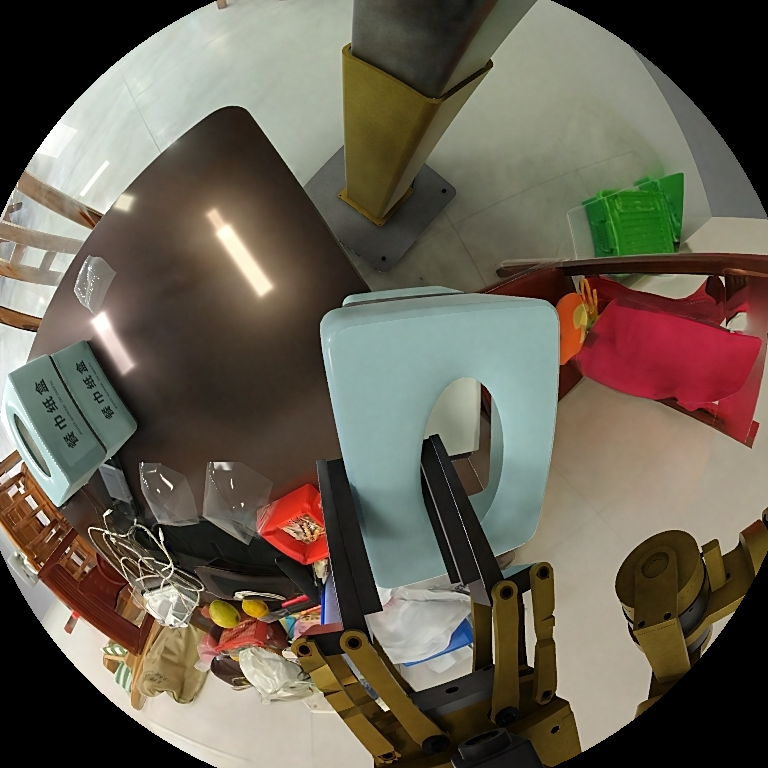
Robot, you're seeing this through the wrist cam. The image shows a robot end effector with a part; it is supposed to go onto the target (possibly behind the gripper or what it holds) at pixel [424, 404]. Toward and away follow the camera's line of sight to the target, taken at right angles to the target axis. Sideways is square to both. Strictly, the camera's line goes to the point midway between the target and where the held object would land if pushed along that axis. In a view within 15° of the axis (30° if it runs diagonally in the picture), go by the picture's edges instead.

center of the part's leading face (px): (422, 420)
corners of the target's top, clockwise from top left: (351, 345), (481, 329), (479, 450), (370, 470)
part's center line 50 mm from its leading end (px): (451, 455)
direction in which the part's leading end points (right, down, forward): [-0.19, -0.25, 0.95]
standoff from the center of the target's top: 19.4 mm
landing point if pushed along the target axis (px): (416, 408)

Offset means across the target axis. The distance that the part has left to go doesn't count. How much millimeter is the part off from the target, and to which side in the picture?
6.5 mm to the left

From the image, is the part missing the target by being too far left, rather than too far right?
Yes

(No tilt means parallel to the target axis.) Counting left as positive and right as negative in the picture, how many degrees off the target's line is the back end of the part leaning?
-6°

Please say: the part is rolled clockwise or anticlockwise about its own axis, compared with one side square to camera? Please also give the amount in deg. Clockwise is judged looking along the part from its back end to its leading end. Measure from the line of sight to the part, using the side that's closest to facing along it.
clockwise, 32°
